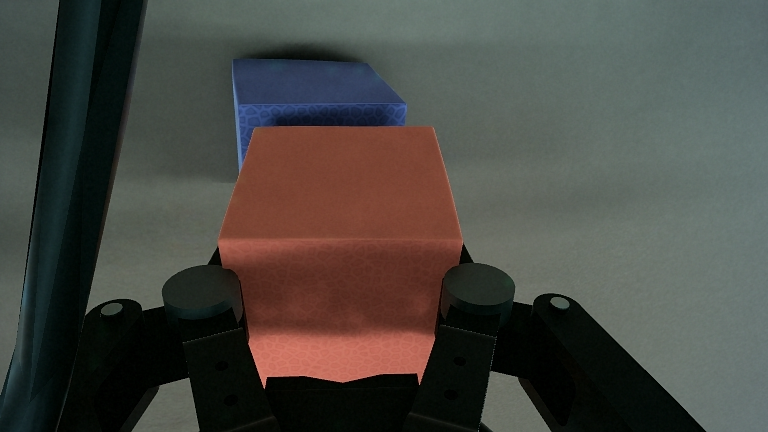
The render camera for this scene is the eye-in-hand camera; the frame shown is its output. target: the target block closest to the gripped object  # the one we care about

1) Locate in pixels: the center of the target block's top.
(324, 180)
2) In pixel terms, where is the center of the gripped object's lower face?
(343, 198)
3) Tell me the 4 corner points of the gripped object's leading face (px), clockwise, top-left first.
(251, 122), (434, 125), (417, 259), (266, 260)
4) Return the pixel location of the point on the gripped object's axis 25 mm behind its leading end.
(343, 242)
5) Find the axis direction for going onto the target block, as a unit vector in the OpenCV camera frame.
[-0.26, -0.50, 0.83]
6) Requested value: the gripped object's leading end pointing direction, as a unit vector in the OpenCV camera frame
[-0.06, -0.61, 0.79]
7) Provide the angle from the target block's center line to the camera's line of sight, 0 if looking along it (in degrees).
28 deg
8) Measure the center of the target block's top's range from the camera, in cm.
20.3 cm
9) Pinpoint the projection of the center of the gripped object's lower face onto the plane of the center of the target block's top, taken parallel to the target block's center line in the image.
(338, 186)
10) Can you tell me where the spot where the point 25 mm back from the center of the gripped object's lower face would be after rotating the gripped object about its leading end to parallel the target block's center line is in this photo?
(358, 234)
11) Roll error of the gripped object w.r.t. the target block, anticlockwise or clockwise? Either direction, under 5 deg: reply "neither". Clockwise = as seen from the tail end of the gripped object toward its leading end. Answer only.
neither
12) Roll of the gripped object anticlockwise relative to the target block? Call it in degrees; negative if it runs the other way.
3
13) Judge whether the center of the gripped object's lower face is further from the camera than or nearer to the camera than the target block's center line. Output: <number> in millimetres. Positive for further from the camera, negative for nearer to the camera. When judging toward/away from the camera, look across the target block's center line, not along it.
4.4
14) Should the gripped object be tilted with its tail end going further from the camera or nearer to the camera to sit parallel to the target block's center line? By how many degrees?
Nearer, 3 deg
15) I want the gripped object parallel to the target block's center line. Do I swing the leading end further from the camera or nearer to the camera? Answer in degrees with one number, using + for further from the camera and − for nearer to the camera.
3
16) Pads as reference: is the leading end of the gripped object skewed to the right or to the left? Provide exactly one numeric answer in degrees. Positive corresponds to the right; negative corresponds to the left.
0
